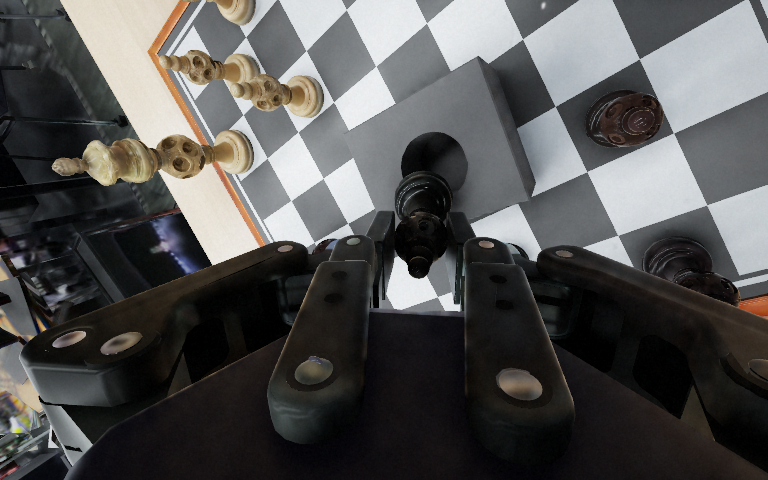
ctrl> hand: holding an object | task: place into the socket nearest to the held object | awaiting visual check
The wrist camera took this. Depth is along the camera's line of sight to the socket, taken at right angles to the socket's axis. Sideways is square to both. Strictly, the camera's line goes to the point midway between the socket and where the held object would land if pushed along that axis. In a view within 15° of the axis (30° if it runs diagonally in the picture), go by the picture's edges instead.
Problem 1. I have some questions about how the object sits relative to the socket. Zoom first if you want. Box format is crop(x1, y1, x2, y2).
crop(240, 60, 490, 310)
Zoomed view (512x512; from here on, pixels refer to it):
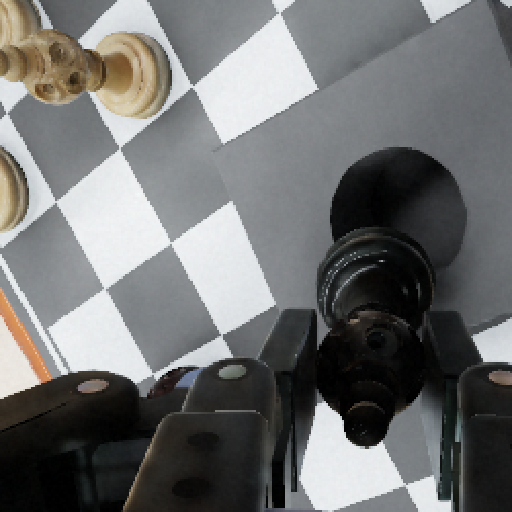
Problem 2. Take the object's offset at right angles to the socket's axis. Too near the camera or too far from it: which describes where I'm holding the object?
Too far from it.
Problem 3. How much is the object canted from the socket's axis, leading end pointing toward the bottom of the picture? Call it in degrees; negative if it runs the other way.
-17
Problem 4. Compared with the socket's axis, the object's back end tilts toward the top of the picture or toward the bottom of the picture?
down
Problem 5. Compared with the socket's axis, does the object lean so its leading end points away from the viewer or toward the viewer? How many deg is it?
away, 13°
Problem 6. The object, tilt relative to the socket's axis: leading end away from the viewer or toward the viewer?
away
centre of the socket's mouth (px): (395, 221)
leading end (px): (375, 283)
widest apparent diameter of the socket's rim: 144 px
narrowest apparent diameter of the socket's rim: 135 px
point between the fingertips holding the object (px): (369, 355)
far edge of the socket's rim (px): (336, 252)
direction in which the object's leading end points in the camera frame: [0.11, -0.47, 0.88]
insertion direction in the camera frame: [0.43, -0.30, 0.85]
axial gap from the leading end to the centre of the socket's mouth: 7.3 mm
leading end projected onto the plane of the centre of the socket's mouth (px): (384, 277)
